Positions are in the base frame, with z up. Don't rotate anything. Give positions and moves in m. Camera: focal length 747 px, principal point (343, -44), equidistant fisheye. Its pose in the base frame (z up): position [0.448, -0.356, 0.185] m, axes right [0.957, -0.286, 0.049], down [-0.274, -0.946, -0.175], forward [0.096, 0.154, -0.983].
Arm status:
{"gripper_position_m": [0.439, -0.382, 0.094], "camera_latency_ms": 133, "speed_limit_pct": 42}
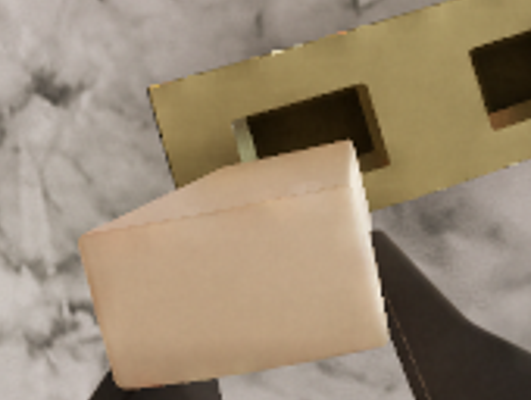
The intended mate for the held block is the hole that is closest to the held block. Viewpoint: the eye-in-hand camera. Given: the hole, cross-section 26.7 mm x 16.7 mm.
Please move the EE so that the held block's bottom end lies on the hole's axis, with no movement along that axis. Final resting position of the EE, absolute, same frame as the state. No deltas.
[0.444, -0.374, 0.094]
